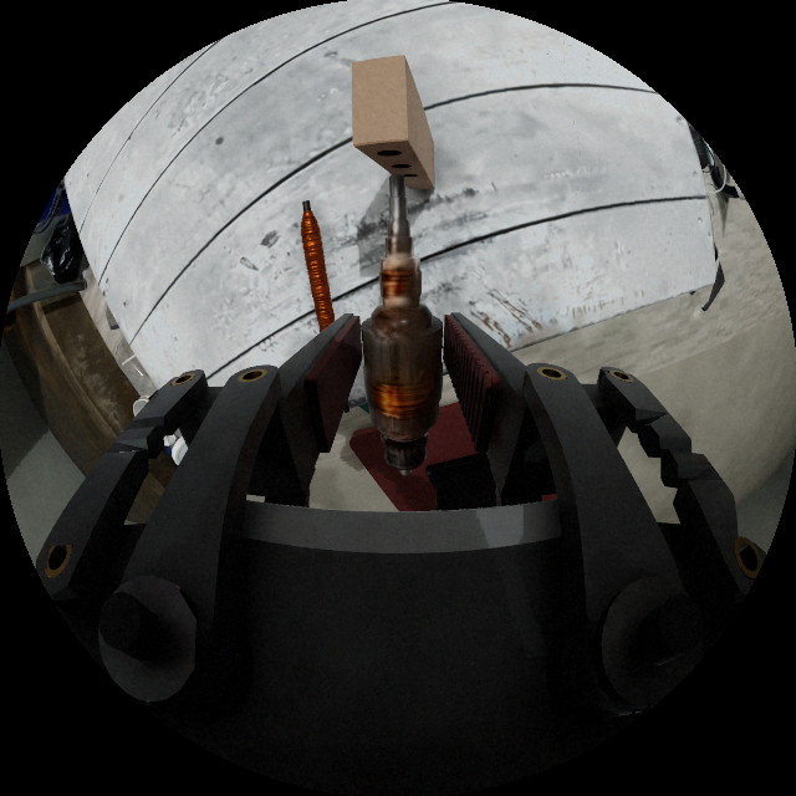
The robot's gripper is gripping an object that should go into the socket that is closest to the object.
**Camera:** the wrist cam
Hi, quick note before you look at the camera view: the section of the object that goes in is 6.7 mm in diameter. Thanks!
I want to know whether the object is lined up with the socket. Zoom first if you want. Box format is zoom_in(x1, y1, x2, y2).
zoom_in(330, 110, 460, 240)
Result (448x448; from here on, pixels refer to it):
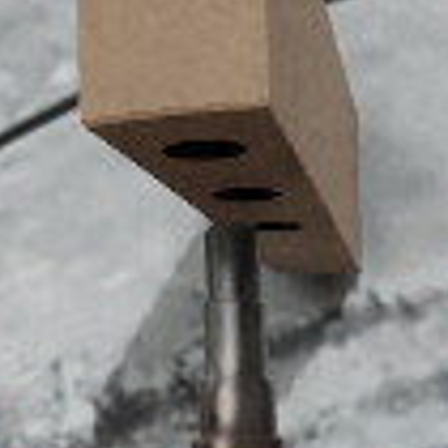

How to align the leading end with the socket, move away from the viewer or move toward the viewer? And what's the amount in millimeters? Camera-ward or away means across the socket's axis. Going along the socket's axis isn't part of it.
Hard to tell from this view: somewhere between 0.0 mm and 10.0 mm away. A closer look or another angle would help.

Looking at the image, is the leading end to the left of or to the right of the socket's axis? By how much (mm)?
1.7 mm left

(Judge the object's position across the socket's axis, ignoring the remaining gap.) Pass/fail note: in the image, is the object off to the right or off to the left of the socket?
Off to the left

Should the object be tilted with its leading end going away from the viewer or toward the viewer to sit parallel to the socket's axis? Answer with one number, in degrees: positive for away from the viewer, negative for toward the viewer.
-1
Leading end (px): (231, 227)
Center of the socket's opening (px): (246, 194)
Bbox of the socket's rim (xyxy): [211, 187, 281, 201]
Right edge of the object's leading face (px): (258, 226)
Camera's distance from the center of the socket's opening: 11.6 cm
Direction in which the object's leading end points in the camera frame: [-0.03, -0.83, -0.56]
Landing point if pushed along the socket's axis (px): (230, 186)
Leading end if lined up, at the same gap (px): (247, 233)
